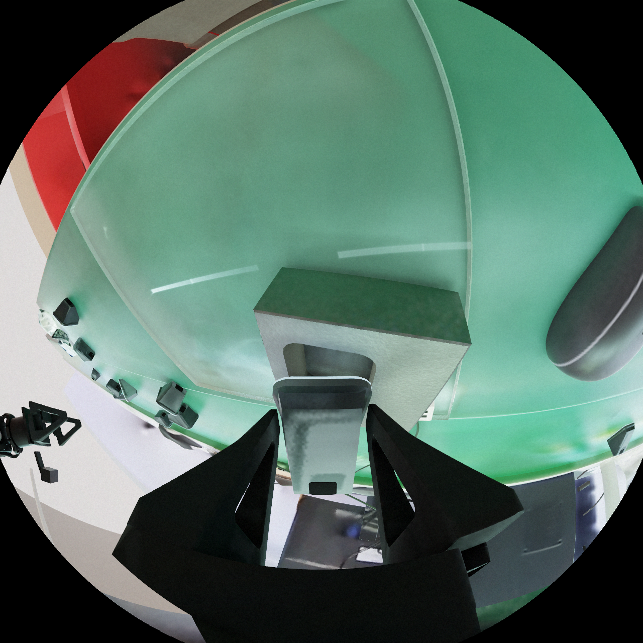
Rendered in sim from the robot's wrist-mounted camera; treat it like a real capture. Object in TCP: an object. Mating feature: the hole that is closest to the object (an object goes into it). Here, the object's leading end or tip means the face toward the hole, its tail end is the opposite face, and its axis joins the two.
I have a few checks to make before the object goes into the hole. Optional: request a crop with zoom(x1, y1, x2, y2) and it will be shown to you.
zoom(220, 280, 490, 550)
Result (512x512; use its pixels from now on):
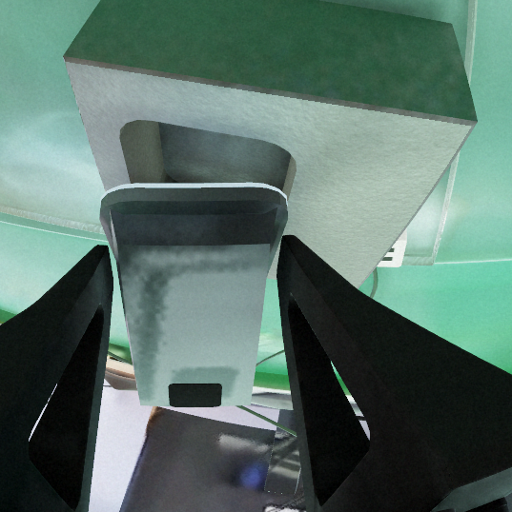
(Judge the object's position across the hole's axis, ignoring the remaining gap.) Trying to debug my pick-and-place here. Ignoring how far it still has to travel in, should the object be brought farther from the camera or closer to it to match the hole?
Closer
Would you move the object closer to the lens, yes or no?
Yes
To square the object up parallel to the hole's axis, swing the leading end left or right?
right
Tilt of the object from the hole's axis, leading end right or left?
left
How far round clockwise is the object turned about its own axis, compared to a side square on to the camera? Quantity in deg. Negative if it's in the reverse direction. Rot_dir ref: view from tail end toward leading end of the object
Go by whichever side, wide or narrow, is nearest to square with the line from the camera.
0
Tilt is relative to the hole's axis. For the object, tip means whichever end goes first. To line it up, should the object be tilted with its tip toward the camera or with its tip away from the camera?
Tilt it 2° with its tip toward the camera.
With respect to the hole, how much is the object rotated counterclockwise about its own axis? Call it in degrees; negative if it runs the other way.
-1
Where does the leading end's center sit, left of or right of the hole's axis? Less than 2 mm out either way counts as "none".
none
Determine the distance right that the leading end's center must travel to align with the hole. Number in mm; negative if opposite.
0
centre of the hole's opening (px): (205, 206)
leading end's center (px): (194, 245)
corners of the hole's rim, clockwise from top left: (113, 113), (302, 146), (268, 266), (145, 240)
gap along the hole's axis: 11 mm
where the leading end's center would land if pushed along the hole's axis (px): (203, 211)
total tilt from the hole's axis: 14 degrees
